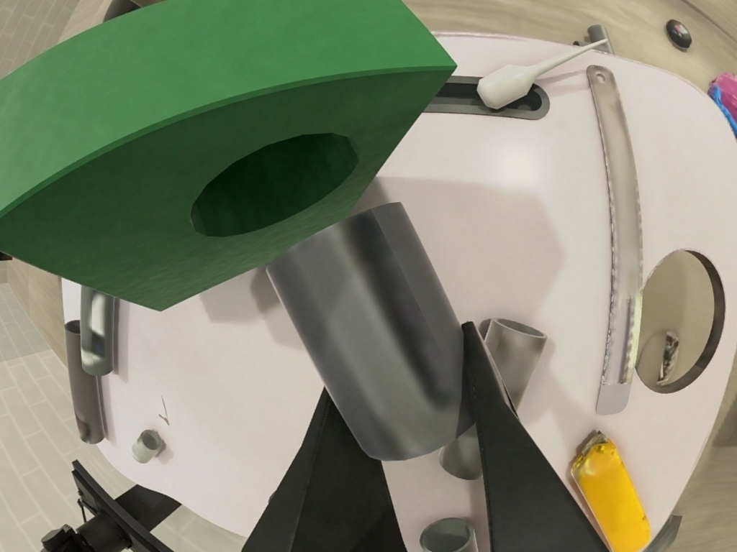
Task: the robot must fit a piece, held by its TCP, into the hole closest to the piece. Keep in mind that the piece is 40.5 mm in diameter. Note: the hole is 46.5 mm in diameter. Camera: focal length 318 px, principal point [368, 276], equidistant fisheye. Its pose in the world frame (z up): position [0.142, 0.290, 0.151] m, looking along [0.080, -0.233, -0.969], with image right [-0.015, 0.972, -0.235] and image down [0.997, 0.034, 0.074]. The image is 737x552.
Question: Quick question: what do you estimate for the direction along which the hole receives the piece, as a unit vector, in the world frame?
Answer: [-0.88, -0.47, 0.00]
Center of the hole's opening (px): [277, 192]
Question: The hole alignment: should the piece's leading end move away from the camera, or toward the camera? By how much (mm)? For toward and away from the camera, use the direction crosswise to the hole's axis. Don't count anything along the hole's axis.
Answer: 8.4 mm toward
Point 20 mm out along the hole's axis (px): [310, 261]
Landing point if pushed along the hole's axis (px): [310, 189]
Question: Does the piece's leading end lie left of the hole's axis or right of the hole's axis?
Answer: Right
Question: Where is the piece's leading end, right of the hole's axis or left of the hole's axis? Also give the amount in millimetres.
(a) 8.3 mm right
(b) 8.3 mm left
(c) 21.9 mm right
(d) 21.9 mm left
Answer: a
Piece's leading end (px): [334, 238]
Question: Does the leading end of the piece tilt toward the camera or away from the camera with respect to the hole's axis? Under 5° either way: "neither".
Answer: neither
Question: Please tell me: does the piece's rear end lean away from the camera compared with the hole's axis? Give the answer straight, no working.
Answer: Yes
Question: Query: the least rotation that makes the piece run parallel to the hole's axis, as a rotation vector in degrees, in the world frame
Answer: [2, -3, 1]
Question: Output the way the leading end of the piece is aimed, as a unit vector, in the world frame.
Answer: [-0.89, -0.46, 0.06]
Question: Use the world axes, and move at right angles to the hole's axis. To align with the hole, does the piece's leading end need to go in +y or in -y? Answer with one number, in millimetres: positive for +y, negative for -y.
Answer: -4.5
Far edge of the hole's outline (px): [292, 215]
